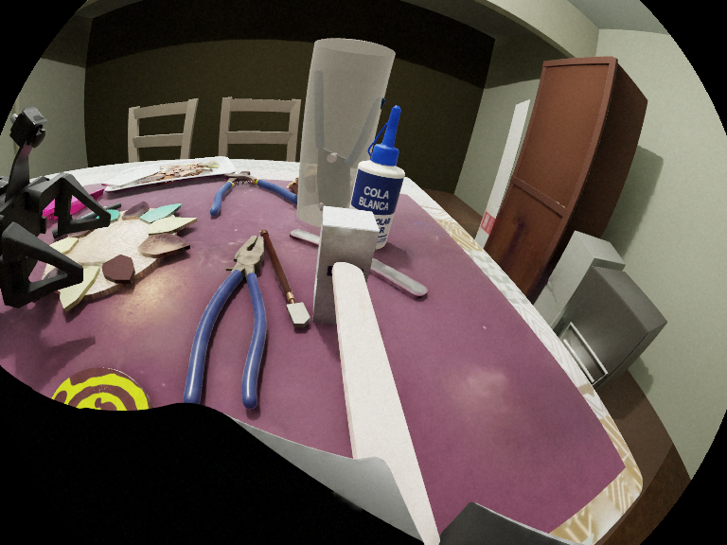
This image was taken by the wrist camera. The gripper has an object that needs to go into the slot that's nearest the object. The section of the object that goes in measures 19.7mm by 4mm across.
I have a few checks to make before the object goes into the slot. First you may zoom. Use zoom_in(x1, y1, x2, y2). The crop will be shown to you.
zoom_in(280, 220, 410, 350)
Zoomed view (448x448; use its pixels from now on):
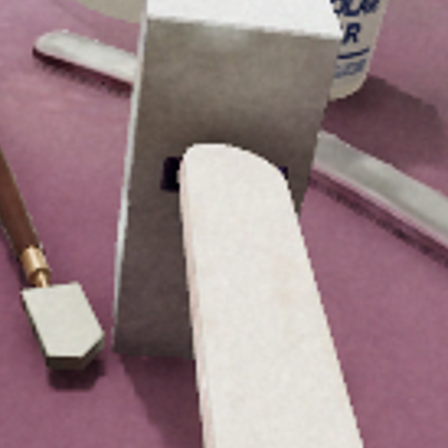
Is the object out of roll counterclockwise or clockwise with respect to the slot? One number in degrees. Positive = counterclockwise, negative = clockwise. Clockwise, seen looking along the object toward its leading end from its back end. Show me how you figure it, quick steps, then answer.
Across its leading end, its midline runs from [201, 148] to [255, 161]
Matched to the slot, that would run from [200, 152] to [256, 157]
So it's rolled about 10° clockwise
So: -10
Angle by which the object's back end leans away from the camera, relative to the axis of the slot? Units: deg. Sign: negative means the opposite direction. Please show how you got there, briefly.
Leading end at [228, 155]
50 mm back along its center line: [259, 317]
If it were straight, that would be at [252, 344]
The difference has a component of 24.1 px closer to the camera
At about 4.83 px/mm, that's 24.1 / 4.83 = 5.0 mm
Its back end leans asin(5.0 / 50) = 6° that way, so its leading end points farther from the camera
So: -6
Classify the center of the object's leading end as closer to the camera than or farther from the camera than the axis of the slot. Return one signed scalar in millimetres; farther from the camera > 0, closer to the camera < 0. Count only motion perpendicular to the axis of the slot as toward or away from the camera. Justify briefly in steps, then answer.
Leading end at [228, 155], slot at [224, 178]
Gap along the axis ≈ 9.4 mm
Pushed straight in, it lands at [225, 128]
Its miss has a component of 49.7 px closer to the camera
Scale that way ≈ 4.11 px/mm
Offset = 49.7 / 4.11 = 12.1 mm
So: -12.1
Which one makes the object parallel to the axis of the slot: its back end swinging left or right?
Left
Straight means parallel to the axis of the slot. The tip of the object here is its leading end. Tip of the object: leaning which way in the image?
Left
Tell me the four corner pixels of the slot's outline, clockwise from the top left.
[169, 158], [284, 168], [277, 198], [165, 189]
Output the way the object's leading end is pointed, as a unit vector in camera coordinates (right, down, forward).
[-0.14, -0.49, 0.86]
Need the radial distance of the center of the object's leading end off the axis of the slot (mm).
12.2 mm
